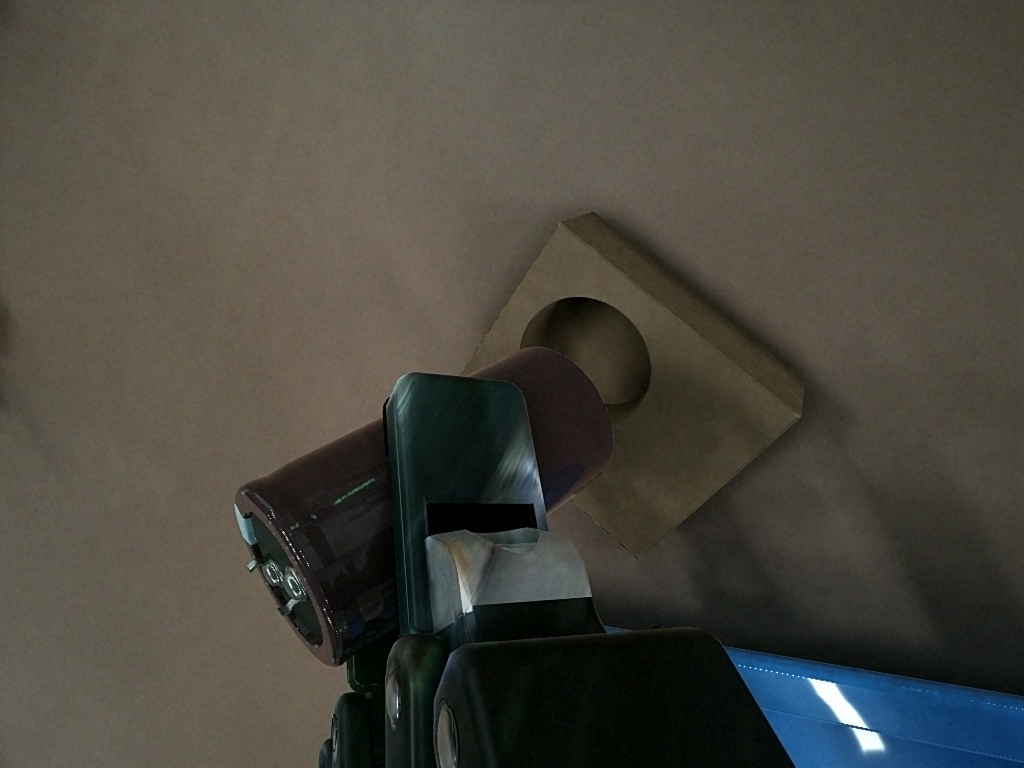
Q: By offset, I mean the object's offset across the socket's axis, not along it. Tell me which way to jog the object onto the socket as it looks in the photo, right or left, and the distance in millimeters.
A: Left, 4.1 millimeters
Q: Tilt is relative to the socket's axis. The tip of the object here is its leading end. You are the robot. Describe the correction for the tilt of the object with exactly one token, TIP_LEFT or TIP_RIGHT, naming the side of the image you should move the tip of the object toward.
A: TIP_LEFT
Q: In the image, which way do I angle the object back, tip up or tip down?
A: Tip down
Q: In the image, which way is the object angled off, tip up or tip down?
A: Tip up
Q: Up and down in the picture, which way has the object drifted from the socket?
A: Down
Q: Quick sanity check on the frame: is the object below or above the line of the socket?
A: Below
